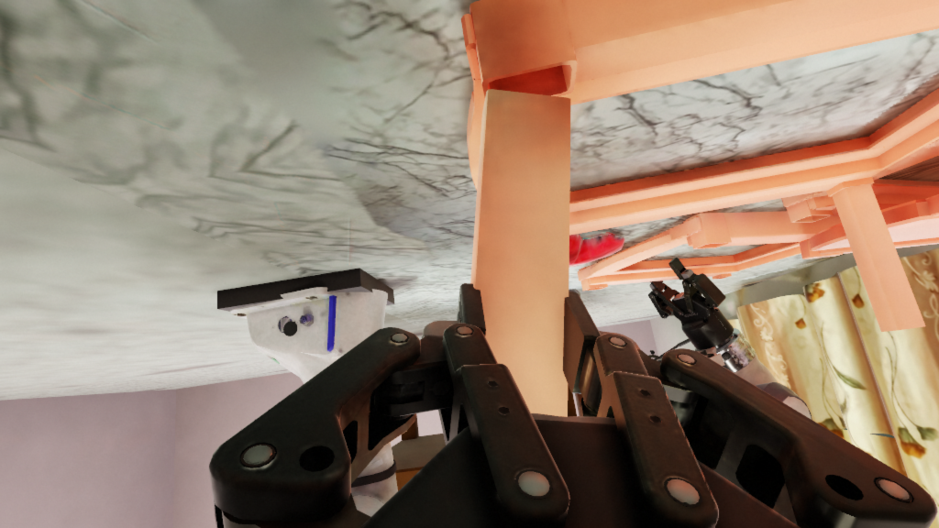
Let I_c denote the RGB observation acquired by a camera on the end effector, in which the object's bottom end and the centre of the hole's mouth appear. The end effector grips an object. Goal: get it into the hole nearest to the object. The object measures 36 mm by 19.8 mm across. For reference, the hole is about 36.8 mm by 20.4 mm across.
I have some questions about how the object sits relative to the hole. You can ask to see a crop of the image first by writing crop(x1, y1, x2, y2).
crop(290, 0, 690, 400)
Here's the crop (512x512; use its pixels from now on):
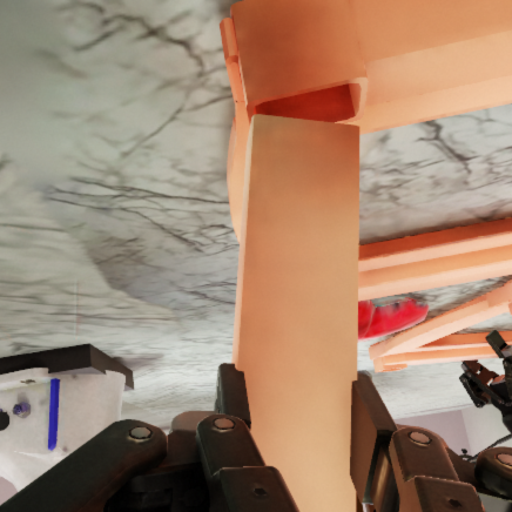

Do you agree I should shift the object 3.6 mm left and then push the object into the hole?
Not yet. That move goes the wrong way. Swing the object's rear end 11° right and 4° to the far side, pivoting on its leading end. Turn it 14° counterclockwise, as seen from its rear end. Shift the object 3.6 mm right. Then slide it straight in.

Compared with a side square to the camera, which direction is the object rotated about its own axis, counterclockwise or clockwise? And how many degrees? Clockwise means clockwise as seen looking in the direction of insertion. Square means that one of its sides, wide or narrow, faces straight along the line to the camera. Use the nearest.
10° clockwise
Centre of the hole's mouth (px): [306, 111]
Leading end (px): [301, 137]
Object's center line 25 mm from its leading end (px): [298, 203]
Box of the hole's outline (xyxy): [251, 79, 362, 138]
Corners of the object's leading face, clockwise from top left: [252, 113], [361, 125], [344, 159], [245, 148]
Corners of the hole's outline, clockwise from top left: [251, 104], [362, 79], [358, 117], [257, 138]
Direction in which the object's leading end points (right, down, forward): [0.07, -0.96, 0.25]
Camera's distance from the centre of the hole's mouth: 21.1 cm
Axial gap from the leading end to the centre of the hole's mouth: 9.6 mm
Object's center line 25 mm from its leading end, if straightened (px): [313, 203]
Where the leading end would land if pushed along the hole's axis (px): [296, 113]
